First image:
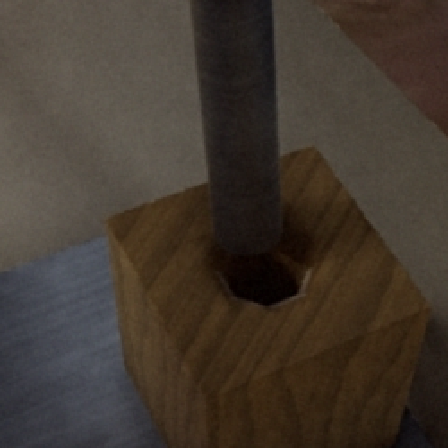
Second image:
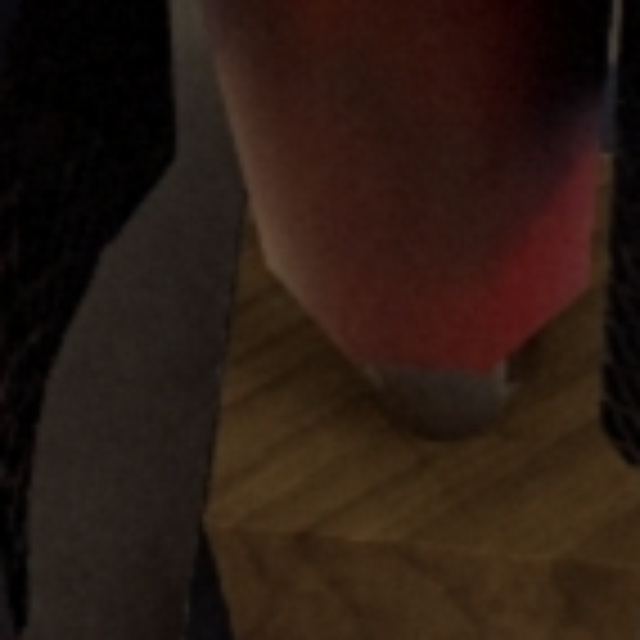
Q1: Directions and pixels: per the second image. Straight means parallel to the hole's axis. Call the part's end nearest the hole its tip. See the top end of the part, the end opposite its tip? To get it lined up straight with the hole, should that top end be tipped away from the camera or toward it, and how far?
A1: Away from the camera, 8 degrees.

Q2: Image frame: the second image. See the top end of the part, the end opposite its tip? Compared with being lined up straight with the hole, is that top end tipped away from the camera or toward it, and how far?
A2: Toward the camera, 8 degrees.

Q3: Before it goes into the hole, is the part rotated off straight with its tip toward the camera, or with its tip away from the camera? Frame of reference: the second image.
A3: It's rotated with its tip away from the camera.

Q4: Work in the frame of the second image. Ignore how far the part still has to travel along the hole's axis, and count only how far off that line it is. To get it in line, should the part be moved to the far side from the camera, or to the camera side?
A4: To the far side from the camera, 3.8 mm.

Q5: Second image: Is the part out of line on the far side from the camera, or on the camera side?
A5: On the camera side, 3.8 mm.

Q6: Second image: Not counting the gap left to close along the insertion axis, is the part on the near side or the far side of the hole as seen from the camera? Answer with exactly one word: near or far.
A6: near
